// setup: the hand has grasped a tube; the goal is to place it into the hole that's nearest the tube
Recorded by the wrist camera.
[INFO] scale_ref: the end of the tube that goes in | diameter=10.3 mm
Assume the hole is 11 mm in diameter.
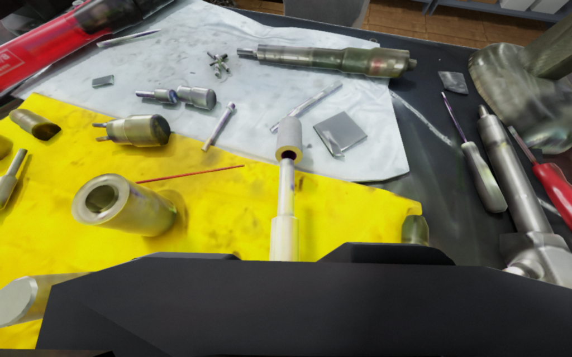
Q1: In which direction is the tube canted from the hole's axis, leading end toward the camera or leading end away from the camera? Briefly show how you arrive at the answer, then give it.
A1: If it were straight, the tube would be seen about 45° from end-on
It's seen about 62° from end-on
Its tail end leans 62 - 45 = 17° away from the camera, so its leading end points toward the camera
Final answer: Toward
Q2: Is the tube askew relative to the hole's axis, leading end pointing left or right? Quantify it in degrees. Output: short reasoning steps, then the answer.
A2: Leading end at (287,161)
50 mm back along its center line: (285,235)
If it were straight, that would be at (284,228)
The difference has a component of 1.4 px right
At about 1.78 px/mm, that's 1.4 / 1.78 = 0.8 mm
Its tail end leans asin(0.8 / 50) = 1° that way, so its leading end points left
Final answer: Left, 1°
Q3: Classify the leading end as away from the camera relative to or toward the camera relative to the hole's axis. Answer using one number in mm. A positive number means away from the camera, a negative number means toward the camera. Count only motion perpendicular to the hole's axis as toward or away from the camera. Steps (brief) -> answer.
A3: Leading end at (287,161), hole at (288,156)
Gap along the axis ≈ 10.7 mm
Pushed straight in, it lands at (287,151)
Its miss has a component of 4.9 px toward the camera
Scale that way ≈ 0.99 px/mm
Offset = 4.9 / 0.99 = 4.9 mm
Final answer: -4.9
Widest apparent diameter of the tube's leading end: 14 px
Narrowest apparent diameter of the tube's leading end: 7 px
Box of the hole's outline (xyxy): [281, 150, 296, 161]
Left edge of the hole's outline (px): (281,155)
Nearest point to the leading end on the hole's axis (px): (288,166)
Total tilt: 17°
